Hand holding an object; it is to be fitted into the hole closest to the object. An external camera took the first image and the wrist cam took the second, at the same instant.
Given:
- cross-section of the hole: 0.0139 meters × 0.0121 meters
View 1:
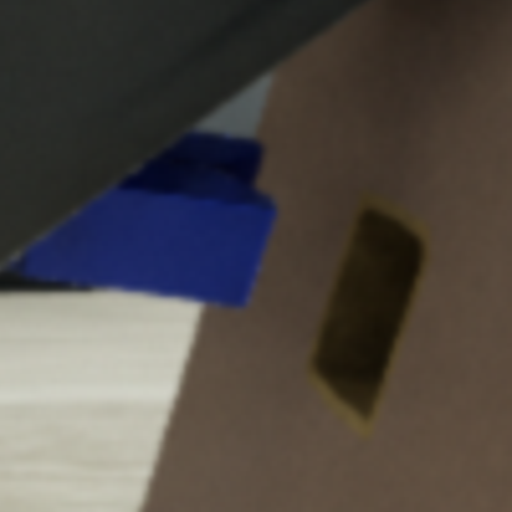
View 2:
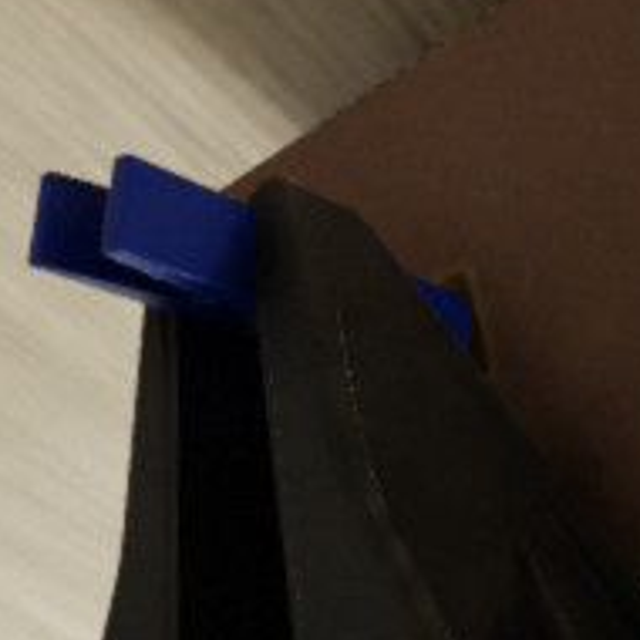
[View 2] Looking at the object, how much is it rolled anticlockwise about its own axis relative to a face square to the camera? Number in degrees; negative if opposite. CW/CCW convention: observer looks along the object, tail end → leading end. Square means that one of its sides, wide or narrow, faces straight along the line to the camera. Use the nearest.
20

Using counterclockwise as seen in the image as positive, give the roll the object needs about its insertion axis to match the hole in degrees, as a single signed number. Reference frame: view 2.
18

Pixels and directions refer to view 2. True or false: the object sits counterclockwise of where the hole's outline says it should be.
False.

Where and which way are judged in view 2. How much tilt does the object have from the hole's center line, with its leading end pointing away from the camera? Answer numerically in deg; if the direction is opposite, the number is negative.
1

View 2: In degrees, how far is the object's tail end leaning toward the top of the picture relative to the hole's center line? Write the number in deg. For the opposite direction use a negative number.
5

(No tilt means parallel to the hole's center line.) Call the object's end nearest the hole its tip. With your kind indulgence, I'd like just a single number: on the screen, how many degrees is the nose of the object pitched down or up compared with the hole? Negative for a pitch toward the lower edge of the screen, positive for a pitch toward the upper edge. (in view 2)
-5°

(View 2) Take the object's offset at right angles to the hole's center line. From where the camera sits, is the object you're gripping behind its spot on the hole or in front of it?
In front

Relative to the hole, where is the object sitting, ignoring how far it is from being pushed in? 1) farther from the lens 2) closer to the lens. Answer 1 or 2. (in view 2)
2

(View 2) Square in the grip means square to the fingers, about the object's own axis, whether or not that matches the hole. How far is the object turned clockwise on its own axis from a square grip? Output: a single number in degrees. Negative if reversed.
15
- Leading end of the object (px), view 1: [256, 225]
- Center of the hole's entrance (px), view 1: [366, 309]
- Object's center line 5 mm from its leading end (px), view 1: [182, 213]
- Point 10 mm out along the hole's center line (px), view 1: [219, 278]
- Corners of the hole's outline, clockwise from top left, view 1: [366, 195], [427, 245], [366, 428], [311, 367]
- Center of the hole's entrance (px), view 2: [426, 349]
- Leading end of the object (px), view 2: [431, 342]
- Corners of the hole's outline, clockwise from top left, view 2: [366, 322], [464, 268], [492, 379], [389, 430]
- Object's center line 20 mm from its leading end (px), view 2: [292, 290]
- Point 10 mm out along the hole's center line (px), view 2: [359, 335]
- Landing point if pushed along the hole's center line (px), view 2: [477, 352]
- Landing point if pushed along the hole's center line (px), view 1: [355, 246]
